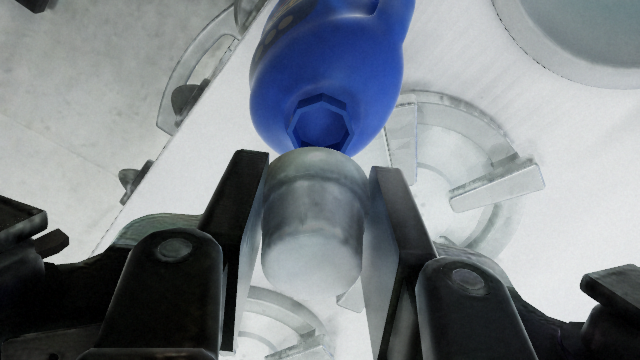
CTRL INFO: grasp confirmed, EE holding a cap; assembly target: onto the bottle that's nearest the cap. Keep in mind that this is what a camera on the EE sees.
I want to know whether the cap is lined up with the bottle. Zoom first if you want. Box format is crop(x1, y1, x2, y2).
crop(140, 0, 440, 300)
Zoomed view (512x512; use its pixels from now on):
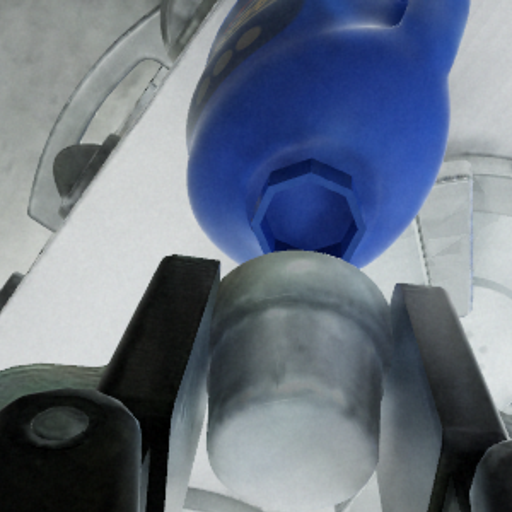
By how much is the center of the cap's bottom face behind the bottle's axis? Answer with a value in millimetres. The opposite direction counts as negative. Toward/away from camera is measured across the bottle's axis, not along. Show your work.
Leading end at (298, 326), bottle at (308, 227)
Gap along the axis ≈ 36.9 mm
Pushed straight on, it lands at (305, 207)
Its miss has a component of 20.0 px toward the viewer
Scale that way ≈ 5.37 px/mm
Offset = 20.0 / 5.37 = 3.7 mm
Answer: -3.7
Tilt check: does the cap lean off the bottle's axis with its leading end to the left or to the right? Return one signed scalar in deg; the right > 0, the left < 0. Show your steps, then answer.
Leading end at (298, 326)
20 mm back along its center line: (293, 435)
If it were straight, that would be at (291, 424)
The difference has a component of 2.7 px to the right
At about 8.96 px/mm, that's 2.7 / 8.96 = 0.3 mm
Its tail end leans asin(0.3 / 20) = 1° that way, so its leading end points to the left
Answer: -1
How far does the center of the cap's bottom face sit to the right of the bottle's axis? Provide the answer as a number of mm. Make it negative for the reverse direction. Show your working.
Leading end at (298, 326), bottle at (308, 227)
Gap along the axis ≈ 36.9 mm
Pushed straight on, it lands at (305, 207)
Its miss has a component of 4.2 px to the left
Scale that way ≈ 5.92 px/mm
Offset = 4.2 / 5.92 = 0.7 mm
Answer: -0.7
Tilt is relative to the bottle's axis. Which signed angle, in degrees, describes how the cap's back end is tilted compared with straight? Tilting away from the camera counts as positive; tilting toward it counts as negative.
+5°
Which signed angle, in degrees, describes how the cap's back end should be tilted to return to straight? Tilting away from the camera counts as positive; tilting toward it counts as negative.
-5°
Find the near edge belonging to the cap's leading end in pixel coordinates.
(302, 246)
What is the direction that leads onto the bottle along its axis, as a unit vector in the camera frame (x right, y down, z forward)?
[0.02, -0.52, 0.85]
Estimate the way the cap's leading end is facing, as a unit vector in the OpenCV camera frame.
[0.01, -0.59, 0.81]
